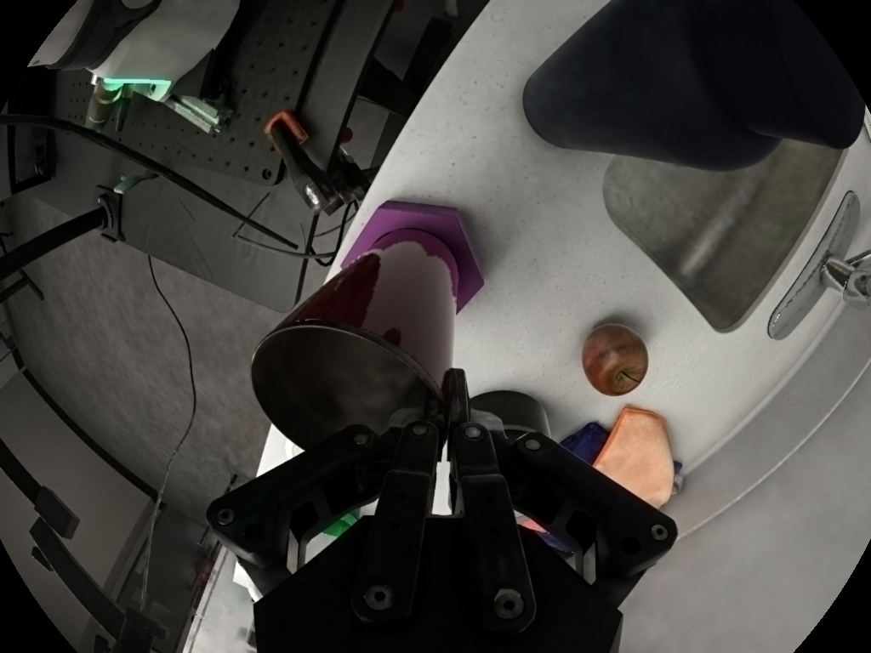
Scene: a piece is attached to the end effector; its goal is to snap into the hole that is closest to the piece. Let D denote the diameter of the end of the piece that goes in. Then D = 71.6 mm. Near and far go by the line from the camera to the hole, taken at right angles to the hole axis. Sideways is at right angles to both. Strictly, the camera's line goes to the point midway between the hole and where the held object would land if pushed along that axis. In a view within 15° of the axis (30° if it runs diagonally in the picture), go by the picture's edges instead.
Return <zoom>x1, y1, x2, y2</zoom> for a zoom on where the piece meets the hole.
<zoom>260, 100, 600, 440</zoom>
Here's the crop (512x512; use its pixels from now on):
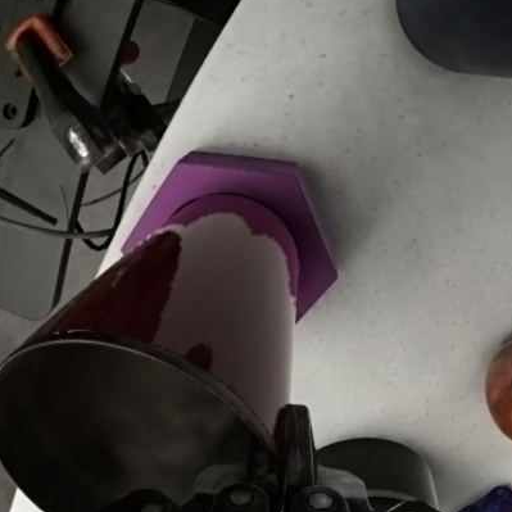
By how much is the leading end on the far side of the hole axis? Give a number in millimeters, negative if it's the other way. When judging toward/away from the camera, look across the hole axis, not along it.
-3.3
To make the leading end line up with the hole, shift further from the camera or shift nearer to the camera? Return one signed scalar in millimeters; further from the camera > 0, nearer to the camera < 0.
3.3
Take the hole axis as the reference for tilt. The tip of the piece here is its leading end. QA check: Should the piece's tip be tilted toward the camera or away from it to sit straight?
The tip should be tilted 3° away from the camera.
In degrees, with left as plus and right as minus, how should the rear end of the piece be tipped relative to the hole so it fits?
-3°
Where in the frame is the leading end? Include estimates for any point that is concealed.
x=228, y=260
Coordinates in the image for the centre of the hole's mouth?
x=226, y=262
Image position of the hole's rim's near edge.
x=252, y=197
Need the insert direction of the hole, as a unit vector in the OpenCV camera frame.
[0.08, -0.51, 0.85]
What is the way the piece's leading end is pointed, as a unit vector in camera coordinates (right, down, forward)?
[0.15, -0.54, 0.83]
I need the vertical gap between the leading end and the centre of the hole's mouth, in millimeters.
4.1 mm
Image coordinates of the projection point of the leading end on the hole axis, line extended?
x=225, y=265
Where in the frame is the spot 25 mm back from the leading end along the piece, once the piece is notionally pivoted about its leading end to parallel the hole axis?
x=220, y=281
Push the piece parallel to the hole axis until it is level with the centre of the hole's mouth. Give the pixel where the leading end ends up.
x=230, y=257
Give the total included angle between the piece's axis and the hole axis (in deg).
4°
